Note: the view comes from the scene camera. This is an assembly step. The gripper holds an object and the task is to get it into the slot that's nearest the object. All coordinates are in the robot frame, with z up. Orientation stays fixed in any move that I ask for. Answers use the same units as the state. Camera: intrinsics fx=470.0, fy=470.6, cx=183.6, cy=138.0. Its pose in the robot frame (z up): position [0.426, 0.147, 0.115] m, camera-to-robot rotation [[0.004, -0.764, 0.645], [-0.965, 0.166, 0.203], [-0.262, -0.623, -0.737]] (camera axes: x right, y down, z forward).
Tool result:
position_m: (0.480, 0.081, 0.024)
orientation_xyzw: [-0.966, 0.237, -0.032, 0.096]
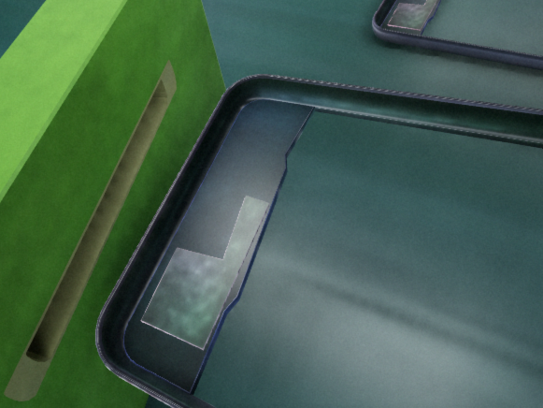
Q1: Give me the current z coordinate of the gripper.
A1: 0.024 m
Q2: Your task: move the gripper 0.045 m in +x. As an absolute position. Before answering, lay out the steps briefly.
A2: Now at (0.480, 0.081, 0.024)
Move by (0.045, 0.000, 0.000)
x: 0.480 + 0.045 = 0.525
y: 0.081 + 0.000 = 0.081
z: 0.024 + 0.000 = 0.024
Final answer: (0.525, 0.081, 0.024)
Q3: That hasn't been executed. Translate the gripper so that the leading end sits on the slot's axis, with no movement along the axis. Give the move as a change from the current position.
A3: (-0.002, 0.001, -0.003)
